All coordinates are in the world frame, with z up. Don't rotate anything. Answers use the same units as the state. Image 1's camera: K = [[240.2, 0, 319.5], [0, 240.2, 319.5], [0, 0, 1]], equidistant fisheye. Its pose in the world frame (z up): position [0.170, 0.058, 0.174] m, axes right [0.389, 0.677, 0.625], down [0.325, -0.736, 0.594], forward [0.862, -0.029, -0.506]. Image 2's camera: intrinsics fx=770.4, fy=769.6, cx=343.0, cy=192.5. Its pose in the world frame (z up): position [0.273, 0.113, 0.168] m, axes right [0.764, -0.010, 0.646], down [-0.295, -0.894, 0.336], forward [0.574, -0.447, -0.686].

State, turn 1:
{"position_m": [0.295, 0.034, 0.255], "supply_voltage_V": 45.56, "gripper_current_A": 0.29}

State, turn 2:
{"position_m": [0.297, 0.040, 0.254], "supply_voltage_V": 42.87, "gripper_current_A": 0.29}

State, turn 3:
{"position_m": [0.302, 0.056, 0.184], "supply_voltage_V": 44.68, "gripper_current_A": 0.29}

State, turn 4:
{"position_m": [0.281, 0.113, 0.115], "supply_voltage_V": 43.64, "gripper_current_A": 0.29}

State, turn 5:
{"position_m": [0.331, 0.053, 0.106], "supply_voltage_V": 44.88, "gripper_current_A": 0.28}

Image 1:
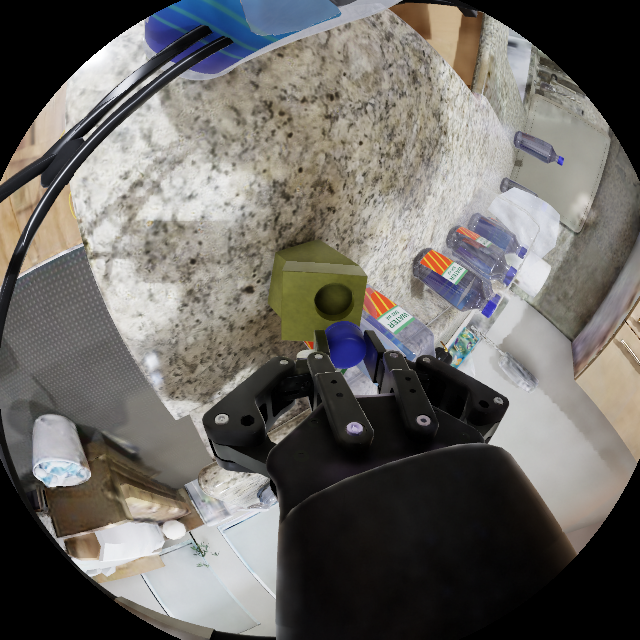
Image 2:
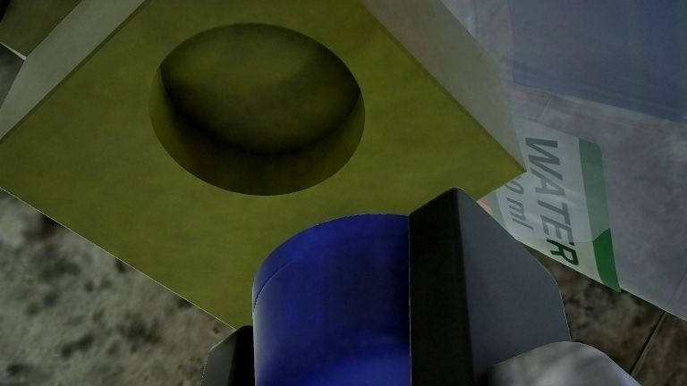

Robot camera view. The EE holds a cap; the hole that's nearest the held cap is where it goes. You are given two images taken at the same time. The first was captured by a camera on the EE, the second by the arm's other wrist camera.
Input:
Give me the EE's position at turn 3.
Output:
[0.302, 0.056, 0.184]

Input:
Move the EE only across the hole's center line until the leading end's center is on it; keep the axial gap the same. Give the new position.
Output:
[0.317, 0.062, 0.098]

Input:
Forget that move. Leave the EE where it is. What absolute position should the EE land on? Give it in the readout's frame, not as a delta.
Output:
[0.331, 0.053, 0.106]
